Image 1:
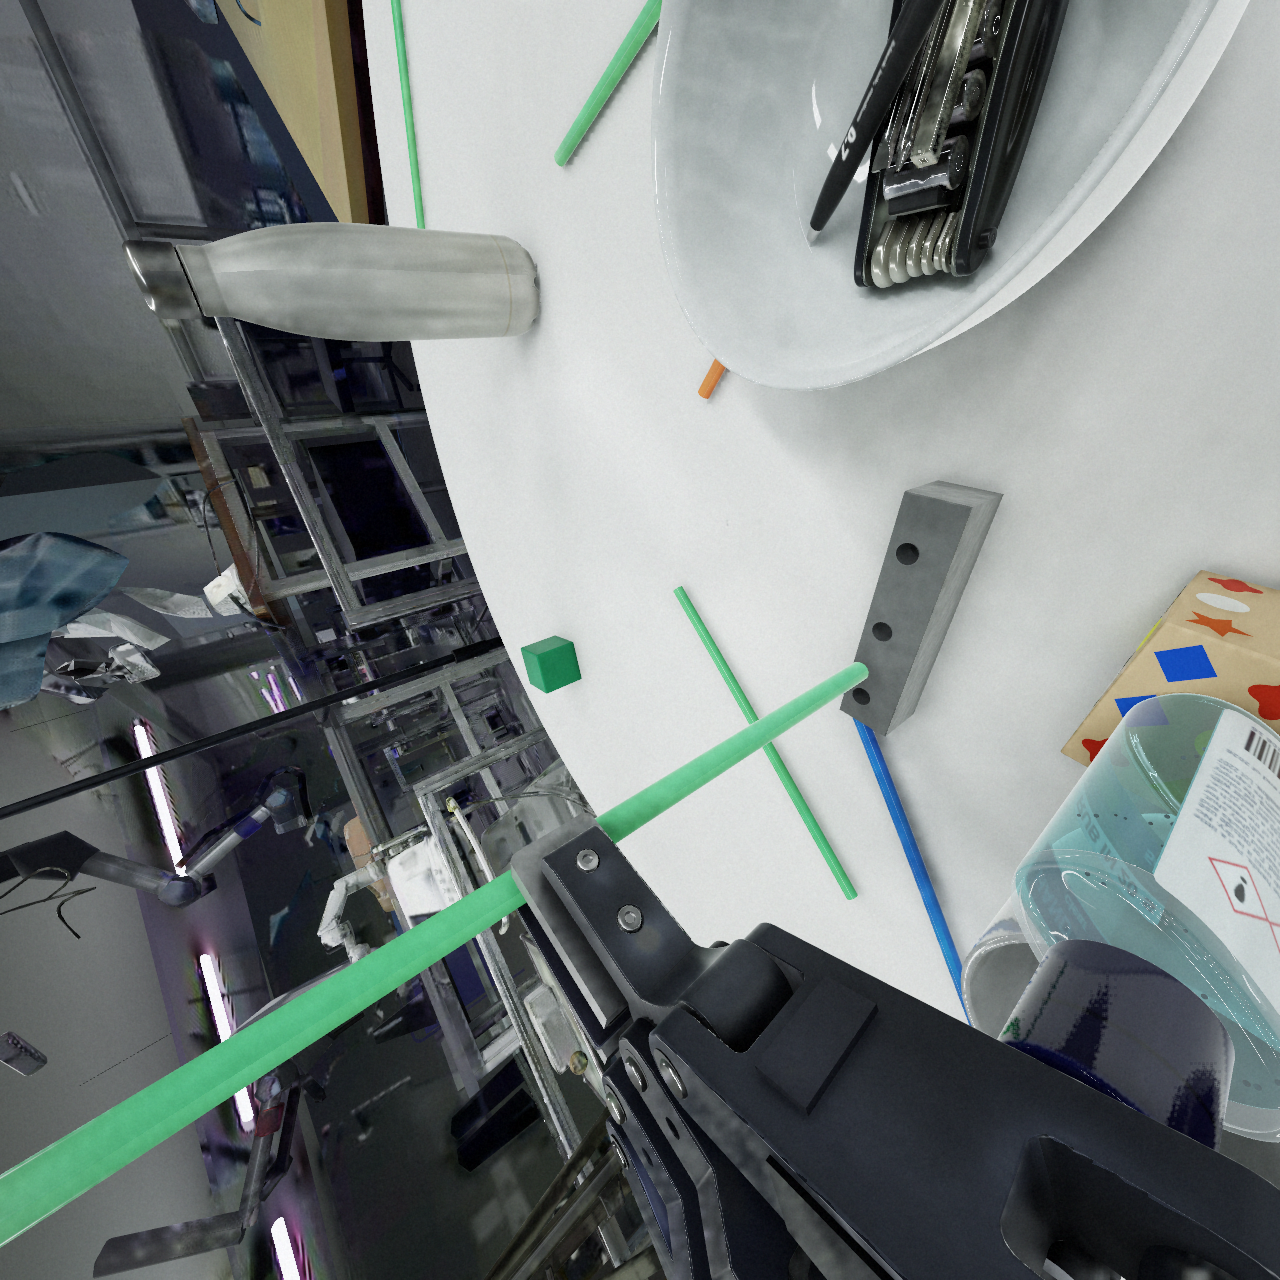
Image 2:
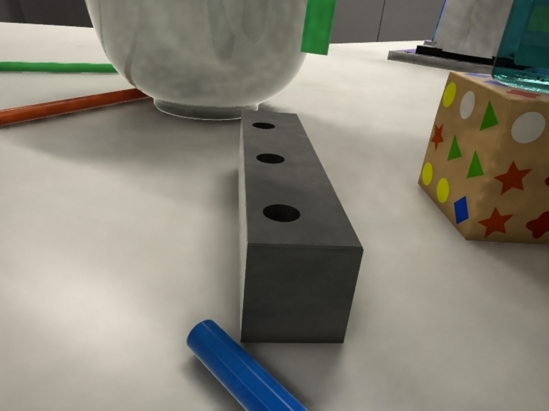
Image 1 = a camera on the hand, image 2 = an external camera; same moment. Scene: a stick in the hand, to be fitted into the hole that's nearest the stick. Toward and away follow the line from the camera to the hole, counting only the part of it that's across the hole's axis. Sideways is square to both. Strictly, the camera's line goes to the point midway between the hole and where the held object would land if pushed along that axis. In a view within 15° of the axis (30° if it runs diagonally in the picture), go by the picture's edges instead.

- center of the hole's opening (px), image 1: (882, 631)
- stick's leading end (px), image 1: (858, 671)
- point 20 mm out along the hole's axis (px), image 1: (857, 646)
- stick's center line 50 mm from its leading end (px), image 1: (788, 715)
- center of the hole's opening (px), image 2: (270, 158)
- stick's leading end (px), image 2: (313, 53)
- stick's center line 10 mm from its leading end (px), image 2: (319, 16)
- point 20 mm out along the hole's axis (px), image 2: (275, 97)
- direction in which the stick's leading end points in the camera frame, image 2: [-0.13, 0.92, 0.37]
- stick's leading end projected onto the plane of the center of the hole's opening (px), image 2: (300, 162)
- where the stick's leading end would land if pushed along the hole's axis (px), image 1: (901, 644)
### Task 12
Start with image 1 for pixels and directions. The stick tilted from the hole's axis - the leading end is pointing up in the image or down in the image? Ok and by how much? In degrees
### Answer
0°
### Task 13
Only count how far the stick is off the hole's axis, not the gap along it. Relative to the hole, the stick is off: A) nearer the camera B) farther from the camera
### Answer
A
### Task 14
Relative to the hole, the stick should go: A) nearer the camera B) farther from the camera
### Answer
B
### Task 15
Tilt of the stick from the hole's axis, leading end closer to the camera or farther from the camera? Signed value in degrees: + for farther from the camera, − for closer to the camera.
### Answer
5
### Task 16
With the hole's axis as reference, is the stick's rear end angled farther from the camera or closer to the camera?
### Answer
closer
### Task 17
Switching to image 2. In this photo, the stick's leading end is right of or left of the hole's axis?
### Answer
right
